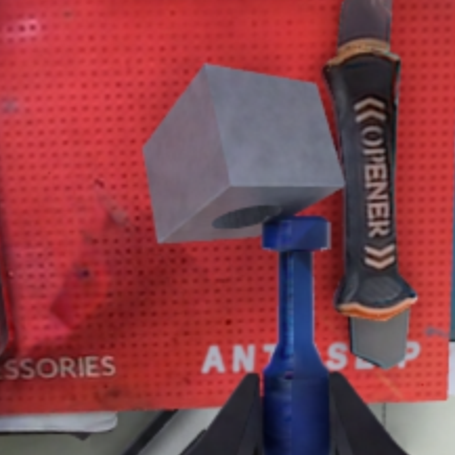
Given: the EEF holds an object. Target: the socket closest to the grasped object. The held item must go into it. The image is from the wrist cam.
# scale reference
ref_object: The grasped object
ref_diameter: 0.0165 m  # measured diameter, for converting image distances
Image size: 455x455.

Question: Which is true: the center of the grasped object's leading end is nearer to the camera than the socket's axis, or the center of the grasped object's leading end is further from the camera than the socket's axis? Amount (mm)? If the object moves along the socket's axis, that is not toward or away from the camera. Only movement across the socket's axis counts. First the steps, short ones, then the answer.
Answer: Leading end at (295, 217), socket at (246, 217)
Gap along the axis ≈ 2.2 mm
Pushed straight in, it lands at (293, 208)
Its miss has a component of 1.7 px further from the camera
Scale that way ≈ 1.08 px/mm
Offset = 1.7 / 1.08 = 1.6 mm
Final answer: 1.6 mm further
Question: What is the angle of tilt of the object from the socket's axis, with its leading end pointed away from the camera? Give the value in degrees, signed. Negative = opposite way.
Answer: -11
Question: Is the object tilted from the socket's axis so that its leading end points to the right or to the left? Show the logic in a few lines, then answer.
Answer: Leading end at (295, 217)
50 mm back along its center line: (296, 430)
If it were straight, that would be at (350, 437)
The difference has a component of 50.5 px to the left
At about 4.46 px/mm, that's 50.5 / 4.46 = 11.3 mm
Its tail end leans asin(11.3 / 50) = 13° that way, so its leading end points to the right
Final answer: right
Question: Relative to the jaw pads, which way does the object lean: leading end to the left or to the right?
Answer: right
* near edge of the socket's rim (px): (242, 208)
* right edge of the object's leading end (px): (329, 217)
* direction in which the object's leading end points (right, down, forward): [0.00, -1.00, 0.09]
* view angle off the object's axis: 86°
